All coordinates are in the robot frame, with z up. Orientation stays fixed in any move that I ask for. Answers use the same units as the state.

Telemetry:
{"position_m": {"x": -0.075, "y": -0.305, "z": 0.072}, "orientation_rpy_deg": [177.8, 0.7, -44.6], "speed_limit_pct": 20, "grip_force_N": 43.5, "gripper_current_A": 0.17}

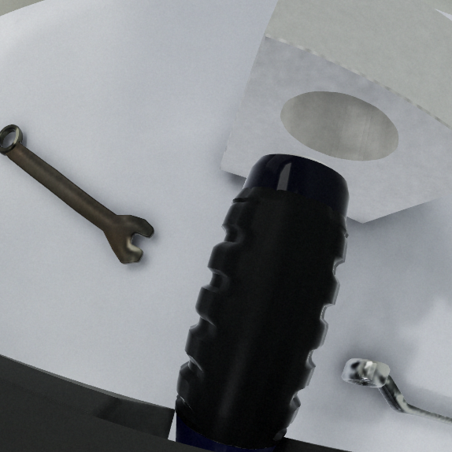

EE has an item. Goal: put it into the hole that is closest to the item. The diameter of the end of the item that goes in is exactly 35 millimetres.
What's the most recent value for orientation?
[177.8, 0.7, -44.6]
